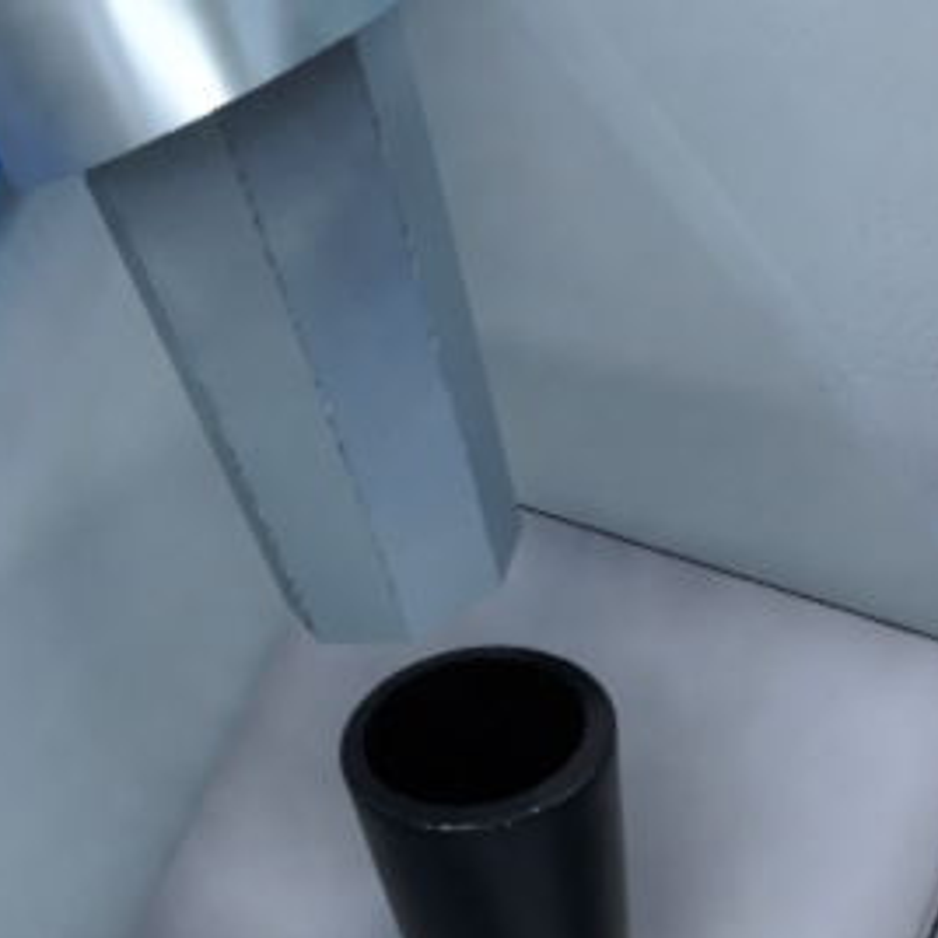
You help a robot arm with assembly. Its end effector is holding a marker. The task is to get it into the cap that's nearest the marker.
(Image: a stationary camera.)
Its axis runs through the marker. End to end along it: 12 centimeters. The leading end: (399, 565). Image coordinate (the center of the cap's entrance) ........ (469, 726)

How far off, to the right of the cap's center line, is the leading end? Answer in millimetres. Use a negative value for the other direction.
-2.4
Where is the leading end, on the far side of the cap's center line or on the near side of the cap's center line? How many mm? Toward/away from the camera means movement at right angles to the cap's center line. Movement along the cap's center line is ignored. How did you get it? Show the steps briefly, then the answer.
Leading end at (399, 565), cap at (469, 726)
Gap along the axis ≈ 17.8 mm
Pushed straight in, it lands at (445, 755)
Its miss has a component of 23.7 px to the near side
Scale that way ≈ 8.35 px/mm
Offset = 23.7 / 8.35 = 2.8 mm
Answer: near side, 2.8 mm
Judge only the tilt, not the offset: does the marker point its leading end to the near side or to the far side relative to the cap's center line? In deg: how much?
far side, 4°
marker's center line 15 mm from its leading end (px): (324, 359)
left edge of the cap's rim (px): (361, 748)
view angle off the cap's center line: 49°
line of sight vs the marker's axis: 56°
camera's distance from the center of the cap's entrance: 7.3 cm
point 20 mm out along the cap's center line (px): (423, 508)
